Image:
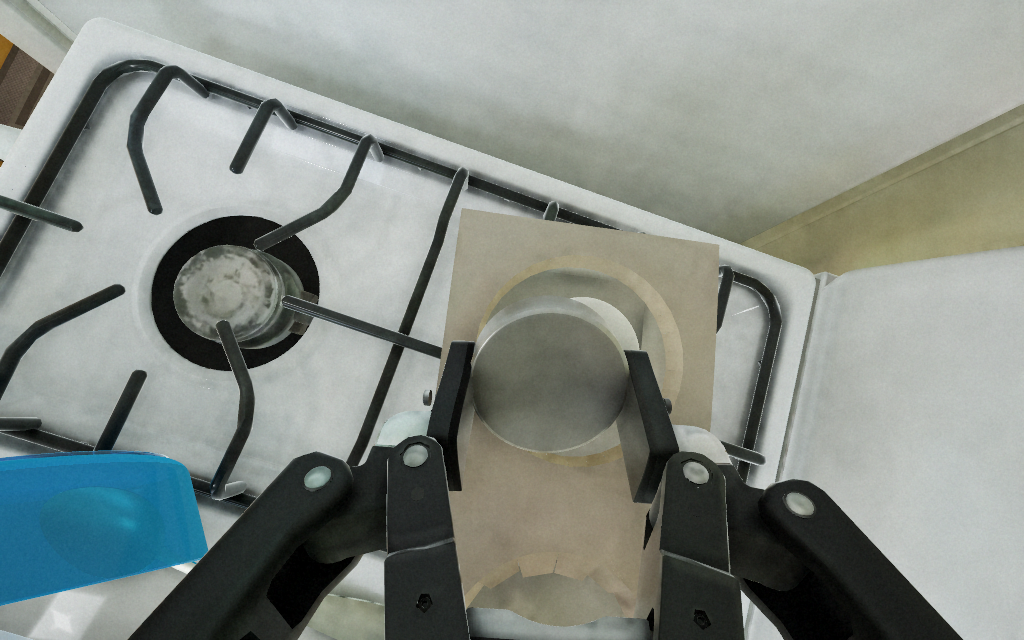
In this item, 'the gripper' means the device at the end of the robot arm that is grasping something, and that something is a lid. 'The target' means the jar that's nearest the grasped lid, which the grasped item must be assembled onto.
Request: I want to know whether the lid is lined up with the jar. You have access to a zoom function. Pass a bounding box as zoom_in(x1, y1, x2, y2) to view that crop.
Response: zoom_in(350, 190, 720, 560)
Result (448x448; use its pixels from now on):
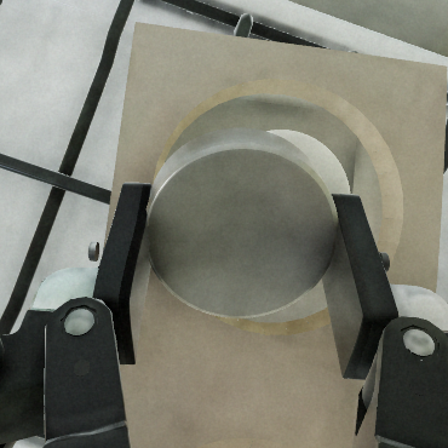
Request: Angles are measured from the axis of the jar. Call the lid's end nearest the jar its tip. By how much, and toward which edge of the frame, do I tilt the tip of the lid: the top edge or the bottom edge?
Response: 27° toward the bottom edge
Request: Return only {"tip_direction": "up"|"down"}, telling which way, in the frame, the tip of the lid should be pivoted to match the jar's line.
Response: {"tip_direction": "down"}
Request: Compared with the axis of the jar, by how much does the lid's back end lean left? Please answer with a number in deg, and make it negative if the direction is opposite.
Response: 6
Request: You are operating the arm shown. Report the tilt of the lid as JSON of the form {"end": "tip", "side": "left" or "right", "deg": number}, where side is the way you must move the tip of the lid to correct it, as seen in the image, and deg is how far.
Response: {"end": "tip", "side": "left", "deg": 6}
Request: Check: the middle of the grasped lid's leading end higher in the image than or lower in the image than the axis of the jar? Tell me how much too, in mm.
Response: Lower, 5 mm
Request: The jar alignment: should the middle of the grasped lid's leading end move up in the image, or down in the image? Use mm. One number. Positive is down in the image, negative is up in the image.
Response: -5
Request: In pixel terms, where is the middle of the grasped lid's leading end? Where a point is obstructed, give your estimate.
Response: (237,212)
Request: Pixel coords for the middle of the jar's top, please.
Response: (285,197)
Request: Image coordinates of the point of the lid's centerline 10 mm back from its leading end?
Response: (239,230)
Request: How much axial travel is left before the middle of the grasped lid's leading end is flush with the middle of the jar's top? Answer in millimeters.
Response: 15 mm
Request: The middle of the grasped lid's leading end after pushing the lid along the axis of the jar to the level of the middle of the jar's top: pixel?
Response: (227,214)
